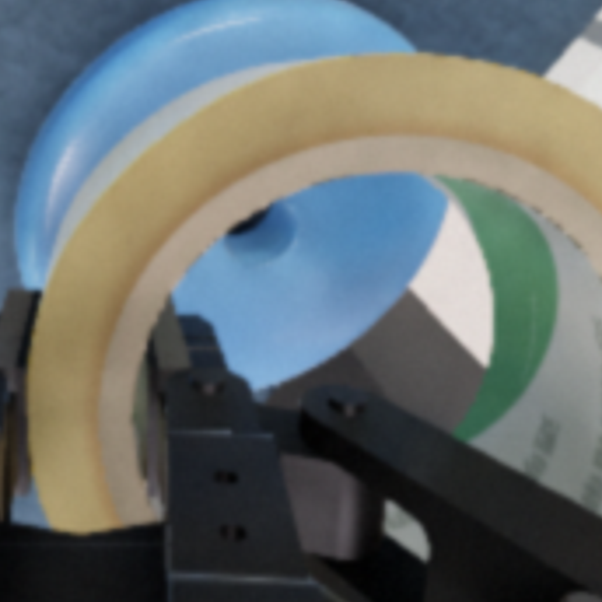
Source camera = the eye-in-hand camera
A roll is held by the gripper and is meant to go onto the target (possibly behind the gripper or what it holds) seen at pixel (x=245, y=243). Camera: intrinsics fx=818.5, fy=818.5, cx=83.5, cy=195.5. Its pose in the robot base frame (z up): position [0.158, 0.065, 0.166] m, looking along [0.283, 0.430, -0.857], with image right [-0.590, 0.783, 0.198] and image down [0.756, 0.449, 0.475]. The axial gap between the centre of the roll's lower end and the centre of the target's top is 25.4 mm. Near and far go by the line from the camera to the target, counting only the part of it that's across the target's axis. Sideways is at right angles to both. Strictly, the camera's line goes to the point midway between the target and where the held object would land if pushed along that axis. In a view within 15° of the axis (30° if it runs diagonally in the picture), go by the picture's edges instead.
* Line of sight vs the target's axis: 39 deg
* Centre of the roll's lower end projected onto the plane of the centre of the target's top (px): [257, 256]
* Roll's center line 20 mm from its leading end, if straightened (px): [349, 385]

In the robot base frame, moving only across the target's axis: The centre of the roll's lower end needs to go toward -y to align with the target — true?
Yes

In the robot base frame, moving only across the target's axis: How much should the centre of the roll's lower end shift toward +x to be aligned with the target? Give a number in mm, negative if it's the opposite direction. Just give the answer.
-1.0

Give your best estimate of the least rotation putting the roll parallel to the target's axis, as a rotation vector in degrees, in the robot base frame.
[-22, 9, 0]

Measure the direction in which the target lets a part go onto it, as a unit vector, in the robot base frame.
[0.00, 0.00, -1.00]

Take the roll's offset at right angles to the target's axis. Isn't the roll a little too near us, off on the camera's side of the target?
No

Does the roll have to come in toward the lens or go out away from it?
in

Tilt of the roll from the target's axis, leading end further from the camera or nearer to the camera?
Further

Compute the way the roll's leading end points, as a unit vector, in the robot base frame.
[0.16, 0.37, -0.92]
